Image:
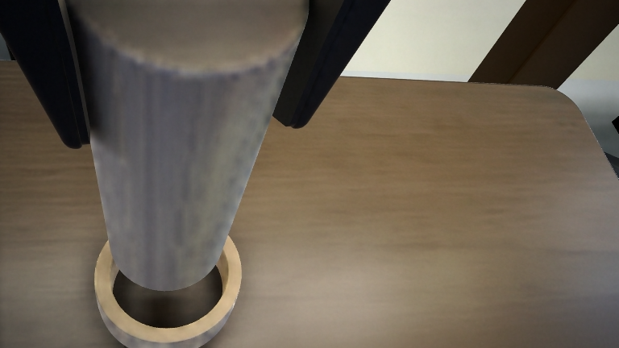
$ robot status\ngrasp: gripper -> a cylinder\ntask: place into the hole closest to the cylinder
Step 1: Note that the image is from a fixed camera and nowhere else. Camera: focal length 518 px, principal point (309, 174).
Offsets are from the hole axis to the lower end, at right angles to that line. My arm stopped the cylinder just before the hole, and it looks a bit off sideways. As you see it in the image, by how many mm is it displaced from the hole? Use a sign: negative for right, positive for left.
+1 mm
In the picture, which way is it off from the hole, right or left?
left
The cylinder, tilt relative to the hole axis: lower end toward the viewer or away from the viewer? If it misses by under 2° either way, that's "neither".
away
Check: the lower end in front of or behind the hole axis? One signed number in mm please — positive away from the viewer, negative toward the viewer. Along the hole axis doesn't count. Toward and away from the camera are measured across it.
4
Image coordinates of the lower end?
(168, 237)
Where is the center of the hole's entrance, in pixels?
(170, 270)
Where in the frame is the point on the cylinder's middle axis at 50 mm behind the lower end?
(175, 141)
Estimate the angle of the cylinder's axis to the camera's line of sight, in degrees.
21°
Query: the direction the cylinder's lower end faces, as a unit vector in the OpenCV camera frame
[-0.26, 0.46, 0.85]
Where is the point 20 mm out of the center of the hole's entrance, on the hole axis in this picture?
(173, 240)
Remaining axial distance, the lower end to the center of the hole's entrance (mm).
13 mm
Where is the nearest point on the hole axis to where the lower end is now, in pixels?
(172, 251)
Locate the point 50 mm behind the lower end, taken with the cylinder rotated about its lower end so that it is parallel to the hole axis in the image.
(176, 121)
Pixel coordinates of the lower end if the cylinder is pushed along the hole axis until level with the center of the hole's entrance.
(166, 258)
